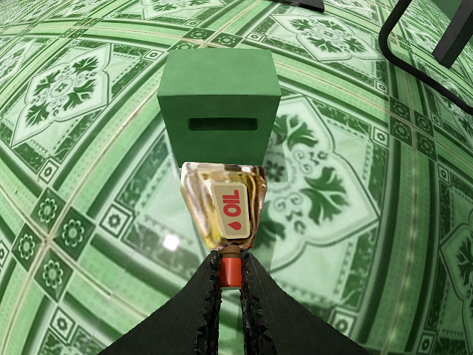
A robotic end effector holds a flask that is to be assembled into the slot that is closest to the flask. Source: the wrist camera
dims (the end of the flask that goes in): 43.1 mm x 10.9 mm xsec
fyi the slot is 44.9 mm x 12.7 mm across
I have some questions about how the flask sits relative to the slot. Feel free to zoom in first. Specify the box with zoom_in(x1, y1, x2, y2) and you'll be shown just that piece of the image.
zoom_in(120, 30, 410, 320)
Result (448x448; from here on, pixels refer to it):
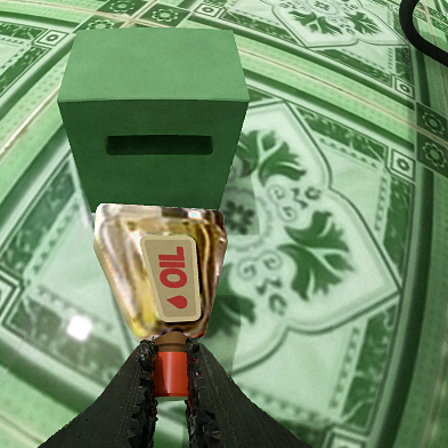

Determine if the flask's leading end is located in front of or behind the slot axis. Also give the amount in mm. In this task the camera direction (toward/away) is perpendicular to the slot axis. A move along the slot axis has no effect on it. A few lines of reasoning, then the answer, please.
Leading end at [159, 213], slot at [159, 145]
Gap along the axis ≈ 36.3 mm
Pushed straight in, it lands at [159, 132]
Its miss has a component of 12.9 px toward the viewer
Scale that way ≈ 1.63 px/mm
Offset = 12.9 / 1.63 = 7.9 mm
Answer: 7.9 mm in front

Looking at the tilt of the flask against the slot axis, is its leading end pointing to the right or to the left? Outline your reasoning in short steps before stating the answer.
Leading end at [159, 213]
50 mm back along its center line: [174, 363]
If it were straight, that would be at [162, 366]
The difference has a component of 12.5 px to the right
At about 3.58 px/mm, that's 12.5 / 3.58 = 3.5 mm
Its rear end leans asin(3.5 / 50) = 4° that way, so its leading end points to the left
Answer: left

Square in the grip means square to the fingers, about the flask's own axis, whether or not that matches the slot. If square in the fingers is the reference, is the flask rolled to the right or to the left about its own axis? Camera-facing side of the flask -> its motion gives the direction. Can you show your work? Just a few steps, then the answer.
Across its leading end, its midline runs from [96, 210] to [218, 216]
Square in the fingers, that would run from [97, 218] to [221, 209]
So it's rolled about 12° to the right
Answer: right

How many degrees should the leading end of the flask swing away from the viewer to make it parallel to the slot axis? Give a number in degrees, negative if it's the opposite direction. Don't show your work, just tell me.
-7

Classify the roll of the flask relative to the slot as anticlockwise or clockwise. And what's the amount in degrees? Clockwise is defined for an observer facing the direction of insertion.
11° clockwise

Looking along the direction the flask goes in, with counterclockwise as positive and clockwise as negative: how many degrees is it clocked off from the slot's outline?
-11°
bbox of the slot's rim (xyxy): [103, 135, 216, 155]
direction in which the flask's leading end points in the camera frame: [-0.11, -0.83, 0.55]
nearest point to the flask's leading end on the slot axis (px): [159, 224]
